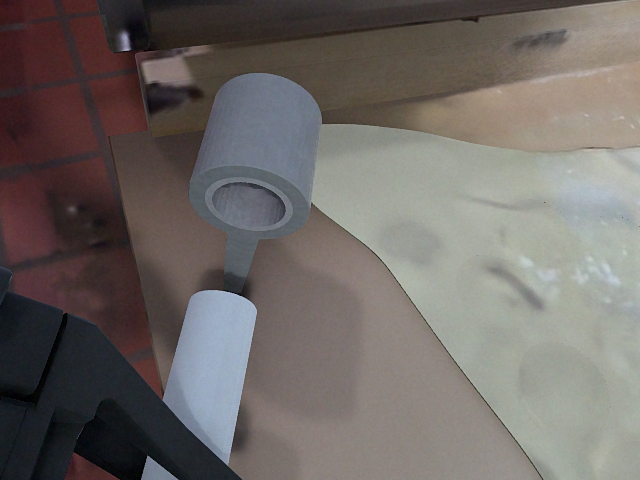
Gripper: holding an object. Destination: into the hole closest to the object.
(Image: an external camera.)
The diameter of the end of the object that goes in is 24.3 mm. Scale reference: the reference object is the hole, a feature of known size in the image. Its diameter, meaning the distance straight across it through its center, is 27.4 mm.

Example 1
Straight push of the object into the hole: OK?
No. Move the object 1 mm right and 15 mm closer to the camera. Then slide it straight in.

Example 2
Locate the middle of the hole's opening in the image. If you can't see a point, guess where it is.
[248, 205]

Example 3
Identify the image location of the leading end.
[223, 305]

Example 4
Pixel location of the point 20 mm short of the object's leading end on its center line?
[211, 358]

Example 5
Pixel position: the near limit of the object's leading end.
[226, 291]

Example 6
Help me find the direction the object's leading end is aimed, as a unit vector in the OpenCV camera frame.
[0.10, -0.83, 0.55]

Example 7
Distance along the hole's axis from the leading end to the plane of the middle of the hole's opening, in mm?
35 mm

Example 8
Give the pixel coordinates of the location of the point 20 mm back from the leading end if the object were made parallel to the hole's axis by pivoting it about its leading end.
[212, 358]

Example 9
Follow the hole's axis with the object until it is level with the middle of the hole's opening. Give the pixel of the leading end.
[240, 227]

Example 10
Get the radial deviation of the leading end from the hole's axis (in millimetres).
15
